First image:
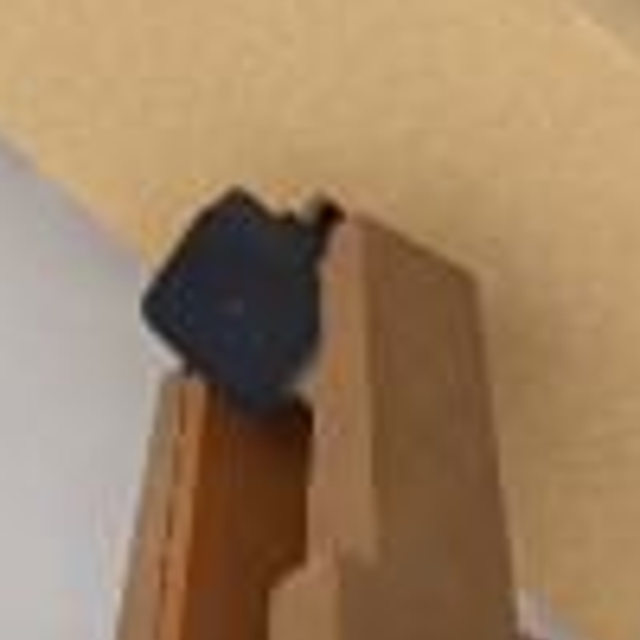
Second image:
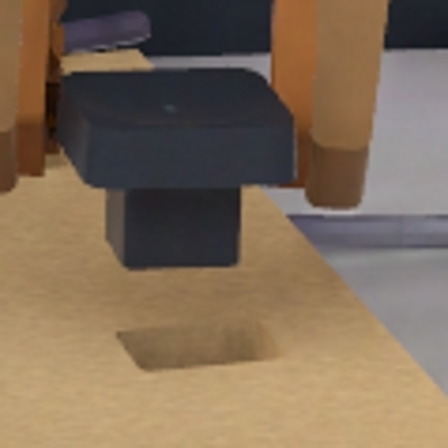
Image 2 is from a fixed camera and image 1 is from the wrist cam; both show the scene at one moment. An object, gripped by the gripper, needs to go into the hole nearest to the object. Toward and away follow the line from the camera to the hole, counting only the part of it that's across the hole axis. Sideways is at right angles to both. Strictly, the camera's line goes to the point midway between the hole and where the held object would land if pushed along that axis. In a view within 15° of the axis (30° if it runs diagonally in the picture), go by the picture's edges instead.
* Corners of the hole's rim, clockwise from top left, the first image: [317, 189], [402, 260], [345, 339], [263, 268]

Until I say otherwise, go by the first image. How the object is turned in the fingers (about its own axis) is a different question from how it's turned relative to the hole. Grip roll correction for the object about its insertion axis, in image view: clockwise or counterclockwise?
clockwise

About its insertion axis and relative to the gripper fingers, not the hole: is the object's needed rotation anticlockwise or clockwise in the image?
clockwise
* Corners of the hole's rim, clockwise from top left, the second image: [112, 331], [255, 317], [288, 358], [141, 372]
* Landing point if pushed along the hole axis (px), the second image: [175, 352]
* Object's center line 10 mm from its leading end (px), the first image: [240, 307]

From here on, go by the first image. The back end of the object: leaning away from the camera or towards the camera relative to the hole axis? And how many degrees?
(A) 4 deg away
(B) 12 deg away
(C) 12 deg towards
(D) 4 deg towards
A

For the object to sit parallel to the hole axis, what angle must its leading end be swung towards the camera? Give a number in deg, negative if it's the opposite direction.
-4
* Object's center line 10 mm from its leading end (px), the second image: [176, 118]
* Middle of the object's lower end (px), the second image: [171, 250]
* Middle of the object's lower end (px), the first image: [297, 267]

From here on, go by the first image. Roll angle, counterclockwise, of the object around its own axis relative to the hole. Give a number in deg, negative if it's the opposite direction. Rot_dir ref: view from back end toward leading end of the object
-1

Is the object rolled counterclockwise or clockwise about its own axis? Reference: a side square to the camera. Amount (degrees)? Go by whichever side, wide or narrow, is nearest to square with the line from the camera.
Counterclockwise, 17 deg
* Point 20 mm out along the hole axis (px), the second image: [190, 81]
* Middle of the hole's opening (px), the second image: [199, 344]
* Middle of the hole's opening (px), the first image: [331, 264]
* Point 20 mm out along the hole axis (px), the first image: [235, 342]

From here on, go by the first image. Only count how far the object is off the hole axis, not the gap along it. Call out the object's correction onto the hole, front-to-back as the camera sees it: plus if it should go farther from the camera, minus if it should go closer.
+1.7 mm

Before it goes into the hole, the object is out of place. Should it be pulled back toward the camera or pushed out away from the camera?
Pushed out
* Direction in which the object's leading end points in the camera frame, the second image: [-0.05, 0.96, 0.27]
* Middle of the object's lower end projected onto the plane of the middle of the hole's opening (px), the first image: [332, 240]
